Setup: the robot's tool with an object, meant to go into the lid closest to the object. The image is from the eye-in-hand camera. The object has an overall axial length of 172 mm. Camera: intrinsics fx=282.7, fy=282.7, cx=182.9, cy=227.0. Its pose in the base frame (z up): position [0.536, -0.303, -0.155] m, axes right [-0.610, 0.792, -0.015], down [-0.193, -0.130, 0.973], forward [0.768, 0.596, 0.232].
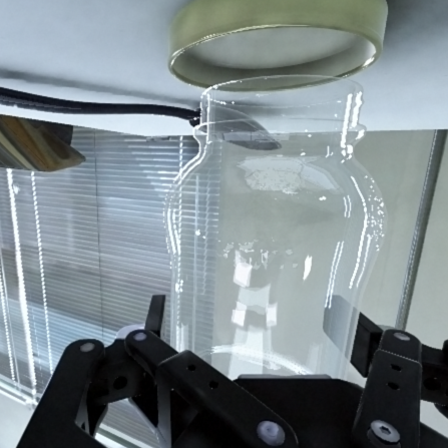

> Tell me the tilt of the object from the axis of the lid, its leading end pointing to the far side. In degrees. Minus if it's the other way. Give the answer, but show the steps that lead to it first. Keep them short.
If it were straight, the object would be seen about 78° from end-on
It's seen about 79° from end-on
Its rear end leans 79 - 78 = 1° to the far side, so its leading end points to the near side
Answer: -1
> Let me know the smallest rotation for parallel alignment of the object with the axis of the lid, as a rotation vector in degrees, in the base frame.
[0, -1, 0]
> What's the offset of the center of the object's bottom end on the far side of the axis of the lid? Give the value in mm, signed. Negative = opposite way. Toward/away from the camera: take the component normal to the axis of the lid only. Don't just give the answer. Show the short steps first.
Leading end at [276, 94], lid at [264, 69]
Gap along the axis ≈ 4.6 mm
Pushed straight in, it lands at [277, 81]
Its miss has a component of 12.5 px to the far side
Scale that way ≈ 0.78 px/mm
Offset = 12.5 / 0.78 = 16.0 mm
Answer: 16.0
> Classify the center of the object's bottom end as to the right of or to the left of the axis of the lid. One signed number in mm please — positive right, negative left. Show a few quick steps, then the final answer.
Leading end at [276, 94], lid at [264, 69]
Gap along the axis ≈ 4.6 mm
Pushed straight in, it lands at [277, 81]
Its miss has a component of 13.8 px right
Scale that way ≈ 2.87 px/mm
Offset = 13.8 / 2.87 = 4.8 mm
Answer: 4.8
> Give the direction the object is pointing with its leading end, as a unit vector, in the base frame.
[-0.01, -0.01, -1.00]
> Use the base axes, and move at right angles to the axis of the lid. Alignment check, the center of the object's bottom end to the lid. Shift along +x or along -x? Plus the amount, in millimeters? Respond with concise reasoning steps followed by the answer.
Move right ≈ -4.8 mm, along [-0.80, 0.60, 0.00]
Move to the far side ≈ -16.1 mm, along [0.60, 0.80, 0.00]
x: -4.8 × -0.8 + -16.1 × 0.6 = -5.8 mm
Answer: 5.8 mm -x
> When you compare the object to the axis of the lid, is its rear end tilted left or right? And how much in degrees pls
0°
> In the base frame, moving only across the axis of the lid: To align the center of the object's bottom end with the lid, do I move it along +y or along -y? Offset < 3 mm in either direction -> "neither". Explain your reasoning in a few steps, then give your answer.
Move right ≈ -4.8 mm, along [-0.80, 0.60, 0.00]
Move to the far side ≈ -16.1 mm, along [0.60, 0.80, 0.00]
y: -4.8 × 0.6 + -16.1 × 0.8 = -15.8 mm
Answer: -y
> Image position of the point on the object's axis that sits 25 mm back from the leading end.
[270, 159]
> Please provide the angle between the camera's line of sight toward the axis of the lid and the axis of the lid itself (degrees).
75
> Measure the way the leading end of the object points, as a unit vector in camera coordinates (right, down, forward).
[0.02, -0.97, -0.25]
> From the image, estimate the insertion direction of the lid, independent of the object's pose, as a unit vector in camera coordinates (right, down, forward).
[0.02, -0.97, -0.23]
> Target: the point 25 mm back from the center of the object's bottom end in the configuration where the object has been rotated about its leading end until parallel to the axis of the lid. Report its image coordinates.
[270, 159]
